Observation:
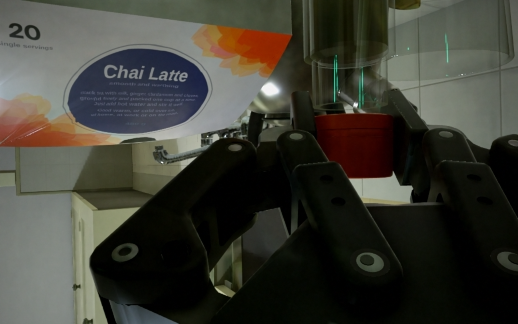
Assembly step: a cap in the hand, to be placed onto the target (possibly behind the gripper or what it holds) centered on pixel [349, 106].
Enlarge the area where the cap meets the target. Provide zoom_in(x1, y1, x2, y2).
zoom_in(290, 70, 410, 190)
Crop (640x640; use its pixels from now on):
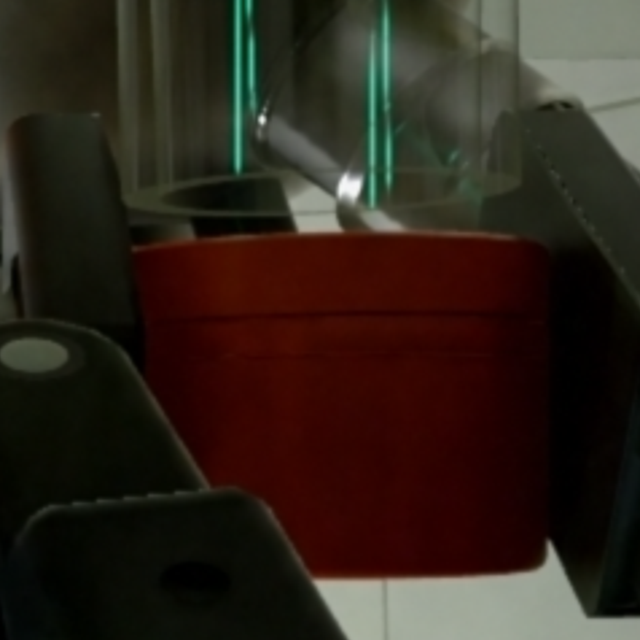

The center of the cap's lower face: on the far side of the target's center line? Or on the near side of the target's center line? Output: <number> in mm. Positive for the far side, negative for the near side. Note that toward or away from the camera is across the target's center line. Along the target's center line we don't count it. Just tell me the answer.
11

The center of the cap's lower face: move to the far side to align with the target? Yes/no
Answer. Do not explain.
No

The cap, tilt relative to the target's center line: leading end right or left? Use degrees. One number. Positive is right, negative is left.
0

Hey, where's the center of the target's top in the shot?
(317, 193)

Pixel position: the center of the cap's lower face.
(316, 254)

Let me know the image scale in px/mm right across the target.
15.3

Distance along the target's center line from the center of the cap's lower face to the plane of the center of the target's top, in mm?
3 mm

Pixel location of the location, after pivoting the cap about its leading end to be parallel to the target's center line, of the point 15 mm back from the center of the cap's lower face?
(320, 464)

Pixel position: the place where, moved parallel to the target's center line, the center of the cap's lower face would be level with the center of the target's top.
(315, 211)

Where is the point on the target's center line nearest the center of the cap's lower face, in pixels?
(318, 239)

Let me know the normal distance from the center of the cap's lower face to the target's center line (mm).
11 mm
